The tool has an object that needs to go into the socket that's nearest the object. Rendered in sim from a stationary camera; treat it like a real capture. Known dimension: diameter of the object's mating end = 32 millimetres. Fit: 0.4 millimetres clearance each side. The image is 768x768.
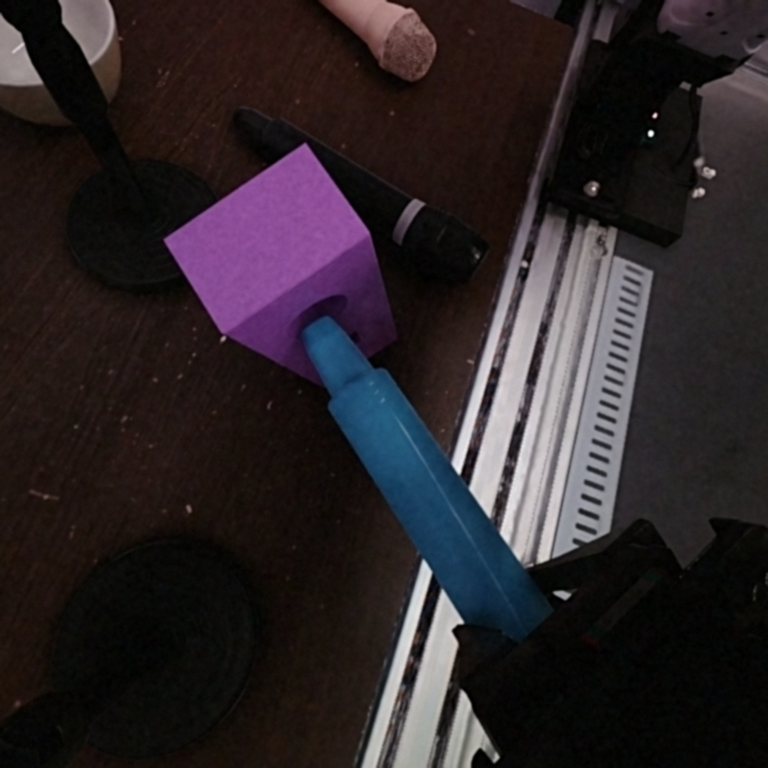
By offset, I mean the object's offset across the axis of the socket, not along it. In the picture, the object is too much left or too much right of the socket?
Too much left

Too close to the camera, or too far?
Too far.

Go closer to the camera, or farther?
Closer.
